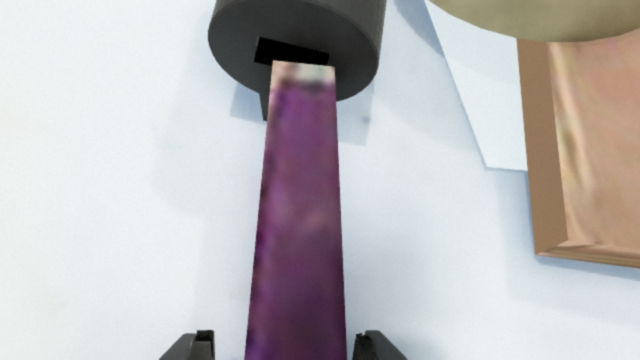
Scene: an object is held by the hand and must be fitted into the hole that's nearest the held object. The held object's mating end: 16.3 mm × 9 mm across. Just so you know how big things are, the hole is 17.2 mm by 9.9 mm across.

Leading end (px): x=303, y=73
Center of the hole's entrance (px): x=292, y=58
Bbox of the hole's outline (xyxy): [253, 35, 333, 78]
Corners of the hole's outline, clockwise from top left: x=257, y=35, x=333, y=54, x=324, y=78, x=253, y=61
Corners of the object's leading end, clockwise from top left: x=272, y=60, x=334, y=63, x=331, y=86, x=273, y=83
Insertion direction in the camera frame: [0.15, -0.91, 0.40]
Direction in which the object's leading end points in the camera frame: [0.01, -0.91, 0.41]
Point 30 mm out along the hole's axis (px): x=268, y=177
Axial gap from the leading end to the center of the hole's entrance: 2.3 mm
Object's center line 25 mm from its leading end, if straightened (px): x=284, y=172
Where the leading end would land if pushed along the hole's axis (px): x=304, y=65

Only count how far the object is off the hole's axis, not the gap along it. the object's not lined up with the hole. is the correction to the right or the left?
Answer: to the left

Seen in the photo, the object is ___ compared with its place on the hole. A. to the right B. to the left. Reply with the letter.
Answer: A

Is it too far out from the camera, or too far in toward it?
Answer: Too far out from the camera, 1.8 mm.

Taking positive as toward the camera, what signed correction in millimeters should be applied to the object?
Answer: +1.8 mm

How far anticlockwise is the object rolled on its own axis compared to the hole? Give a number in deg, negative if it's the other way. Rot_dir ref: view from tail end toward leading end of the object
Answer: 7

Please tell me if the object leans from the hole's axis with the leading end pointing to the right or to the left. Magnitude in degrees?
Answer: Left, 8°

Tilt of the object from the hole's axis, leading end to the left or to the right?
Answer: Left

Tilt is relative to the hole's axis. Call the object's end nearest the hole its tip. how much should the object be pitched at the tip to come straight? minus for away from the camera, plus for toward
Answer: +2°

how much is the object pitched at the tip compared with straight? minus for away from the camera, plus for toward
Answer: -2°
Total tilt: 8°
